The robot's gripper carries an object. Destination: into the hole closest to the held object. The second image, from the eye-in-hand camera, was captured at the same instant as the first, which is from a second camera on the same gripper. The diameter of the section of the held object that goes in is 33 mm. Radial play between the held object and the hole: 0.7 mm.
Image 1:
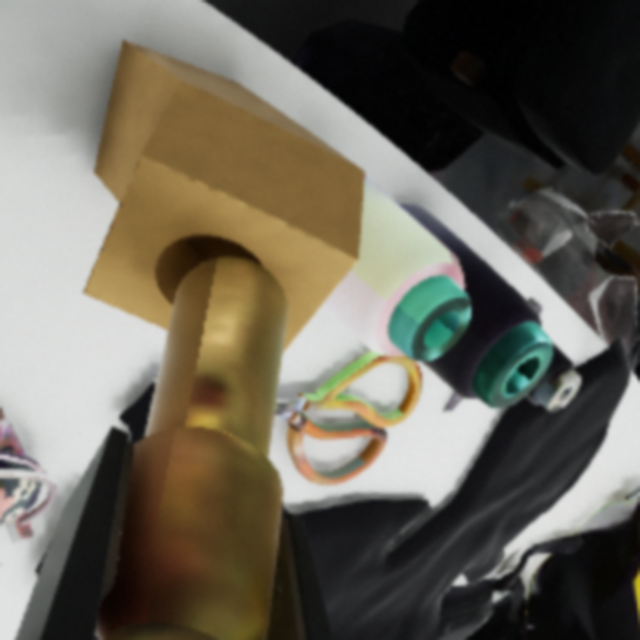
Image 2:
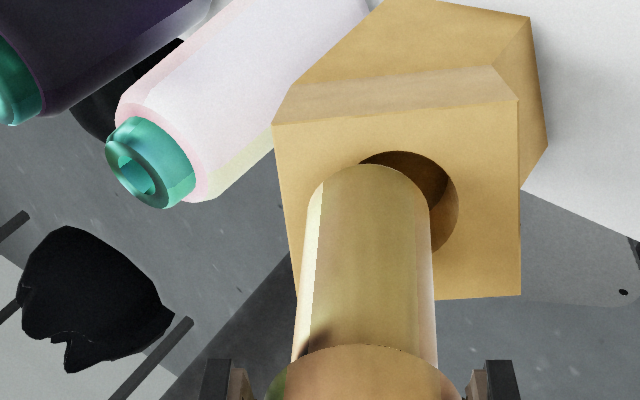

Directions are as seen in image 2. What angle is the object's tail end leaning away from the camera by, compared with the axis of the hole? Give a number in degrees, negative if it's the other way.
+10
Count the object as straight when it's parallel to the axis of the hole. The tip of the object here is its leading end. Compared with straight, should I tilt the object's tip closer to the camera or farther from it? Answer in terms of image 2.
Farther from the camera.
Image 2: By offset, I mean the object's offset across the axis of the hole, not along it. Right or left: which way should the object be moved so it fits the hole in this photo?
right
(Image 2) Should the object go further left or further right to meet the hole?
right
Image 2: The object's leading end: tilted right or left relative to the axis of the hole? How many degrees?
0°
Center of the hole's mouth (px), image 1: (211, 281)
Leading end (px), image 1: (232, 302)
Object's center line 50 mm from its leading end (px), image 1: (212, 419)
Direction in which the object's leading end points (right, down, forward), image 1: [0.13, -0.68, 0.72]
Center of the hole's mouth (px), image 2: (396, 209)
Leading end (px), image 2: (368, 213)
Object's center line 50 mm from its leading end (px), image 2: (364, 341)
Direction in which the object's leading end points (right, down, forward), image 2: [0.07, -0.53, 0.85]
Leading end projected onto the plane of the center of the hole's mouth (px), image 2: (368, 208)
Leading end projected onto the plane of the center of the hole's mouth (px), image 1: (234, 294)
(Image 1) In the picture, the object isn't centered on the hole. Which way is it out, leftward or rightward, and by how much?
Rightward, 7 mm
